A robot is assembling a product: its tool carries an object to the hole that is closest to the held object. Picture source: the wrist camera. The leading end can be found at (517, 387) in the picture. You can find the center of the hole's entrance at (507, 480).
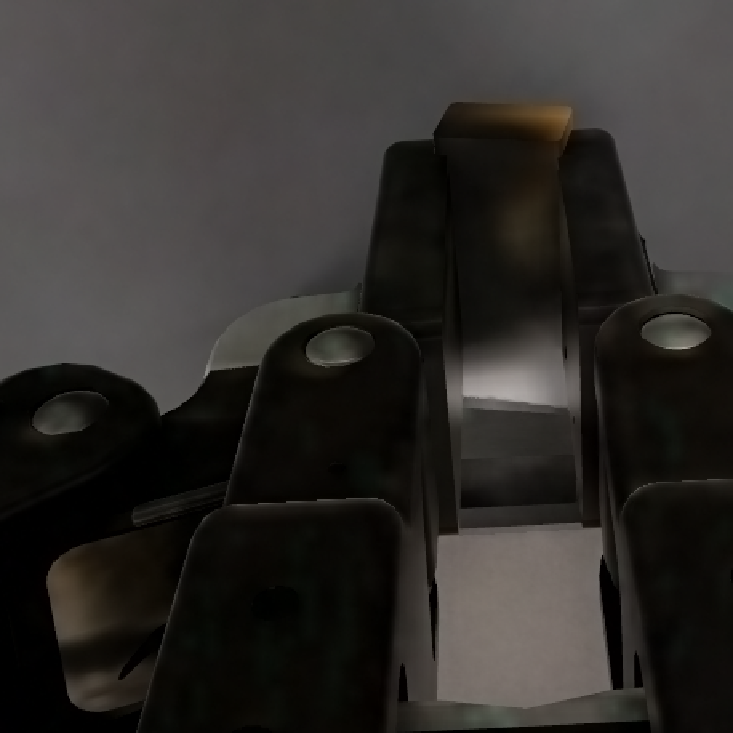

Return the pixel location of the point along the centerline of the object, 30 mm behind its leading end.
(505, 137)

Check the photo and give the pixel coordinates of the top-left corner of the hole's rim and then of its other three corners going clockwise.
(438, 460), (576, 453), (581, 502), (432, 510)

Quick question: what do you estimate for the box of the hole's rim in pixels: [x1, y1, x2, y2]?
[432, 453, 581, 510]

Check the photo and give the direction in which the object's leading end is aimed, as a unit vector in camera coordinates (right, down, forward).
[0.04, 0.94, 0.35]

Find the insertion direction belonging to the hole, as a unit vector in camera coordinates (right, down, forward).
[0.05, 0.99, 0.16]

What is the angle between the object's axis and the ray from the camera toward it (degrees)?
55.7°

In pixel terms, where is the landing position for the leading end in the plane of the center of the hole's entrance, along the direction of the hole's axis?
(520, 453)

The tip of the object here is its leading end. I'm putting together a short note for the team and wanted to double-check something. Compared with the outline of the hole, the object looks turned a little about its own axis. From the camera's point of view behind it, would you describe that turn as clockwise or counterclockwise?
Clockwise

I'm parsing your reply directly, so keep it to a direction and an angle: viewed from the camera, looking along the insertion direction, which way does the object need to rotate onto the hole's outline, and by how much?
counterclockwise 10.4°

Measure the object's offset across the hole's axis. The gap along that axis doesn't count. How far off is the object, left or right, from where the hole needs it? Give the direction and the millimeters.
2 mm right

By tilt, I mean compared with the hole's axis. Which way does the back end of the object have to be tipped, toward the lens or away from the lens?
Away from the lens

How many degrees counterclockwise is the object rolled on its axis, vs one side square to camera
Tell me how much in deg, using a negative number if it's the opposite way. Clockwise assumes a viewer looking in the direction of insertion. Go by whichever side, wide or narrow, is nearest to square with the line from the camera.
-11.3

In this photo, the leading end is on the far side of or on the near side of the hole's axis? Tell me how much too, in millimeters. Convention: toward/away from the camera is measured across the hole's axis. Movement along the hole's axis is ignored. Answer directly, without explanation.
far side, 6 mm

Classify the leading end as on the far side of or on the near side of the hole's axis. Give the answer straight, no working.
far side
